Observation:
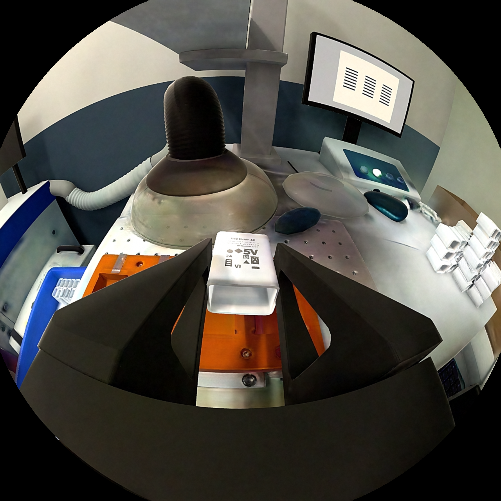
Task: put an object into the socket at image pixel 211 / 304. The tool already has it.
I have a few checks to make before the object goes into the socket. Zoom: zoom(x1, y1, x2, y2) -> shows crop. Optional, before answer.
zoom(150, 200, 370, 420)
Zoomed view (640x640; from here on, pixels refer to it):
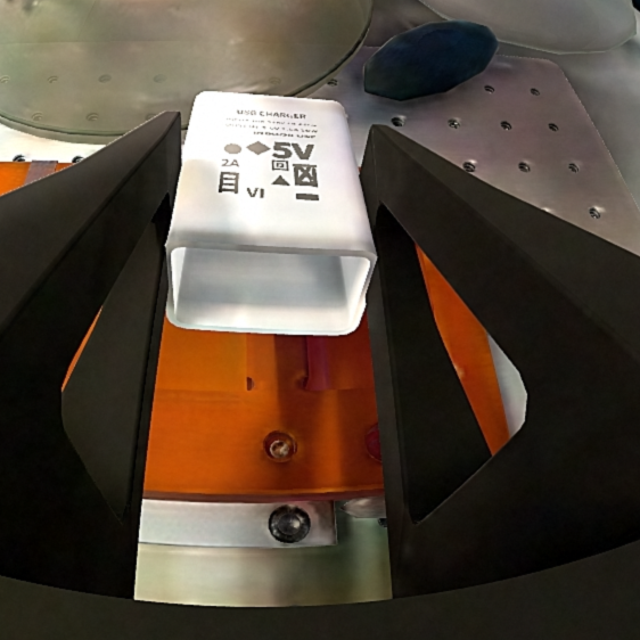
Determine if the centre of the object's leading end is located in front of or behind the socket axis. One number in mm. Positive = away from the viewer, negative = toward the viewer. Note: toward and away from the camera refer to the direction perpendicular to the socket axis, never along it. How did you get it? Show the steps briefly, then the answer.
Lower end at [262, 242], socket at [178, 304]
Gap along the axis ≈ 32.4 mm
Pushed straight in, it lands at [259, 311]
Its miss has a component of 13.7 px toward the viewer
Scale that way ≈ 3.4 px/mm
Offset = 13.7 / 3.4 = 4.0 mm
=> -4.0
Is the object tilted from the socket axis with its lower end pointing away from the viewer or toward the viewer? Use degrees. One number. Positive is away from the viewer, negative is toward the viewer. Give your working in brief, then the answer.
Lower end at [262, 242]
20 mm back along its center line: [270, 167]
If it were straight, that would be at [265, 180]
The difference has a component of 12.7 px away from the viewer
At about 4.16 px/mm, that's 12.7 / 4.16 = 3.1 mm
Its top leans asin(3.1 / 20) = 9° that way, so its lower end points toward the viewer
=> -9
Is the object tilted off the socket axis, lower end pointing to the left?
Yes
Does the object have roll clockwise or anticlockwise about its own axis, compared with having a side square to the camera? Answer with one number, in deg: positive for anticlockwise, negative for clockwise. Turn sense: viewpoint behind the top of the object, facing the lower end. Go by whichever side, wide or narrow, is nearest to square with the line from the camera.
4
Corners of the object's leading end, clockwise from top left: [194, 168], [329, 177], [351, 335], [171, 327]
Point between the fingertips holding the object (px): [273, 149]
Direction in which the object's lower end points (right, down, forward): [-0.11, 0.80, 0.59]
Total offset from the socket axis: 20.9 mm
